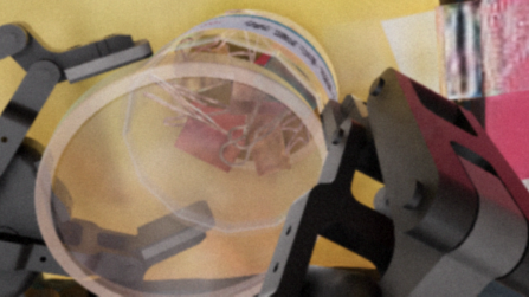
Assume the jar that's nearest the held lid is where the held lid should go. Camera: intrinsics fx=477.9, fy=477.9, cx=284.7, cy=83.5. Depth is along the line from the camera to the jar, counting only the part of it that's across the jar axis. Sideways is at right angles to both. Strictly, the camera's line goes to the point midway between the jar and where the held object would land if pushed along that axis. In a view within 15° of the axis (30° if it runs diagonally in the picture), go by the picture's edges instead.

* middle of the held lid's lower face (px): [194, 185]
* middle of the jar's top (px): [224, 141]
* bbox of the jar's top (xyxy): [123, 38, 329, 232]
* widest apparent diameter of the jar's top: 211 px
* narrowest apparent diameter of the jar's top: 186 px
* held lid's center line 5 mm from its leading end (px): [195, 194]
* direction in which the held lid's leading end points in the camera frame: [-0.21, -0.36, 0.91]
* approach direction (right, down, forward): [0.13, -0.31, 0.94]
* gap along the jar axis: 37 mm
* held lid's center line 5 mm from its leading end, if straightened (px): [190, 193]

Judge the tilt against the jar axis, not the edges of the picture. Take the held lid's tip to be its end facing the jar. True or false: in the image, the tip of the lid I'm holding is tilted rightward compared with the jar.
False

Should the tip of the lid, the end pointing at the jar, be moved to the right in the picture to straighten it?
Yes
